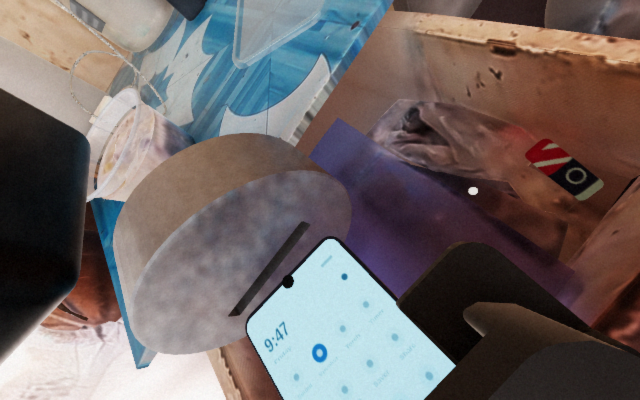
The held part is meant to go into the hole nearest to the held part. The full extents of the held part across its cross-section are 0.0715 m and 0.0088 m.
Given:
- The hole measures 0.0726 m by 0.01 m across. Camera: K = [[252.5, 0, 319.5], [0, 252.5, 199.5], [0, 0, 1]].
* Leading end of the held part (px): (288, 277)
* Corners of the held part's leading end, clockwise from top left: (325, 233), (330, 237), (253, 318), (243, 319)
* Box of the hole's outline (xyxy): [226, 220, 311, 317]
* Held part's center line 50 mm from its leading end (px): (348, 359)
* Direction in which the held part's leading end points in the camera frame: [-0.62, -0.59, 0.51]
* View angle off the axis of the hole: 59°
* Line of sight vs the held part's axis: 67°
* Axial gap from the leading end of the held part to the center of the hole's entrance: 12 mm
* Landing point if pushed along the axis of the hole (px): (276, 262)
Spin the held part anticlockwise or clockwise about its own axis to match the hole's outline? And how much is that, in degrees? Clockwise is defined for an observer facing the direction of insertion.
Anticlockwise, 8°
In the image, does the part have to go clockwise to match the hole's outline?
No.
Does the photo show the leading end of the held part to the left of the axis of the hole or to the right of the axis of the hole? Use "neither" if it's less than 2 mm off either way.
Right
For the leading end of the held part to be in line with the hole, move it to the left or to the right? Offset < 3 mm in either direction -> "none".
Left
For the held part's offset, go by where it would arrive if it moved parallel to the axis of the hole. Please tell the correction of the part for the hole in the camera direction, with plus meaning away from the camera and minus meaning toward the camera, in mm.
+2 mm
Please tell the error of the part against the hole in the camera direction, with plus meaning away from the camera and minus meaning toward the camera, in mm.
-2 mm
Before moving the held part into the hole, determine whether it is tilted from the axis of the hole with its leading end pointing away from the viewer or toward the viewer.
Toward
